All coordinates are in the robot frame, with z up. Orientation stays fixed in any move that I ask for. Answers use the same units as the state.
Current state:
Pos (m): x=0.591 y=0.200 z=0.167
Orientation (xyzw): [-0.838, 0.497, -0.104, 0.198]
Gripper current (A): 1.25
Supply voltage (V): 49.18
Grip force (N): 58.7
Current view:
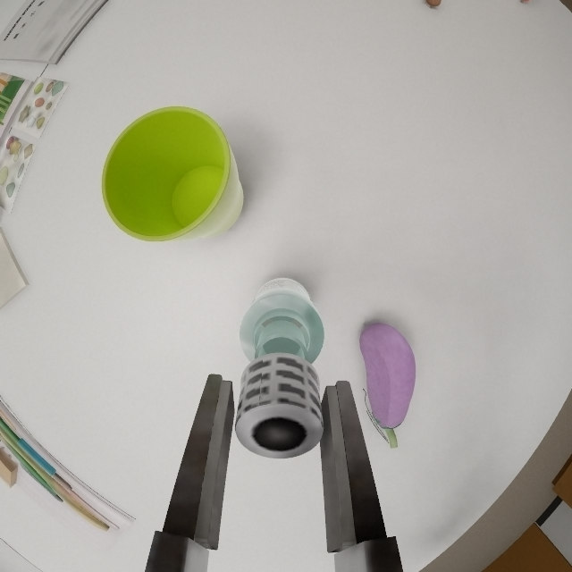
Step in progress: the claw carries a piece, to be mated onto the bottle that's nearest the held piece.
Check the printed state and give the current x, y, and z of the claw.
x=0.591 y=0.200 z=0.167
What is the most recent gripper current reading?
1.25 A
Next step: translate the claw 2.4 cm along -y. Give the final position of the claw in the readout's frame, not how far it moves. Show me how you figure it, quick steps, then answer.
Now at x=0.591 y=0.200 z=0.167
Move by x=0.000 y=-0.024 z=0.000
x: 0.591 + 0.000 = 0.591
y: 0.200 - 0.024 = 0.176
z: 0.167 + 0.000 = 0.167
=> x=0.591 y=0.176 z=0.167
